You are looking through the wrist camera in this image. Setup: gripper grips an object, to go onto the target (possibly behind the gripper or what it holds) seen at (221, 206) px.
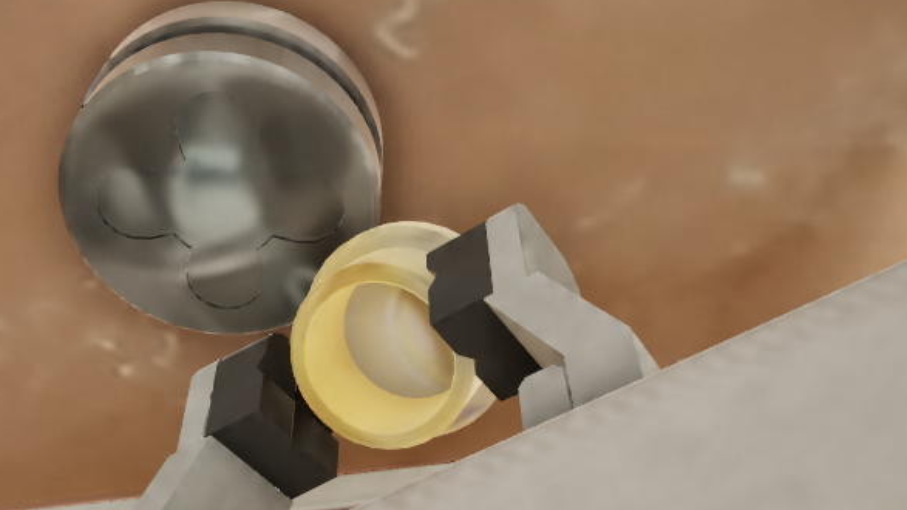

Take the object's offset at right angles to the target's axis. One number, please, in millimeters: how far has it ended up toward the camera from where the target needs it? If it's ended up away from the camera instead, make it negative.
-12.0 mm

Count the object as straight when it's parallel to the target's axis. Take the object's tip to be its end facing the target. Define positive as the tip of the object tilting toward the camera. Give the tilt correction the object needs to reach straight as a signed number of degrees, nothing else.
16.5

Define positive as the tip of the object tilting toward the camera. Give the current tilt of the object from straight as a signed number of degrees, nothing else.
-16.5
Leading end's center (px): (414, 327)
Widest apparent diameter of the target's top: 327 px
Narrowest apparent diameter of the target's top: 281 px
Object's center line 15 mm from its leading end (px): (384, 353)
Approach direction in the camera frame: [-0.07, -0.50, 0.86]
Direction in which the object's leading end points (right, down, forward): [0.24, -0.19, 0.95]
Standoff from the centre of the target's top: 11.1 mm
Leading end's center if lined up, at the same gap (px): (211, 241)
